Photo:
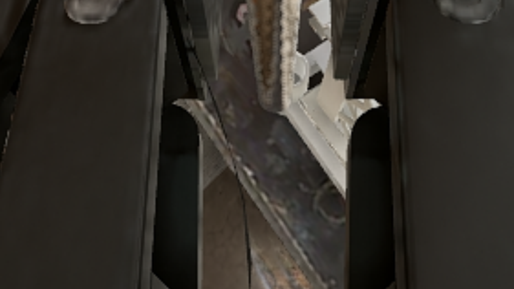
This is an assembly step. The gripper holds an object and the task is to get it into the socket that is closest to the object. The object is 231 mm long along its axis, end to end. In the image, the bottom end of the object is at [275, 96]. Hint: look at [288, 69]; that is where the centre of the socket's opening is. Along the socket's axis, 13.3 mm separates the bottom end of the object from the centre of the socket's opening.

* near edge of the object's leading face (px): [275, 112]
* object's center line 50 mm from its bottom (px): [274, 62]
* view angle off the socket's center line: 19°
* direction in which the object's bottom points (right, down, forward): [0.11, 0.32, 0.94]
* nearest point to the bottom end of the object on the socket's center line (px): [289, 60]
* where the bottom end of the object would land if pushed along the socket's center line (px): [275, 103]
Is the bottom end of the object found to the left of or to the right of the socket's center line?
left
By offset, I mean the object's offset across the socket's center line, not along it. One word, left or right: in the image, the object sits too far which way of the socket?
left
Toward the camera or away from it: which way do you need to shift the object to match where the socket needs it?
Away
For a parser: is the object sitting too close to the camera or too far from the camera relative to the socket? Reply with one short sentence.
It is too close to the camera.
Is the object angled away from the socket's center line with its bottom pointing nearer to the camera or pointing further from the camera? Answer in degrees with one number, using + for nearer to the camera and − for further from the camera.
-1
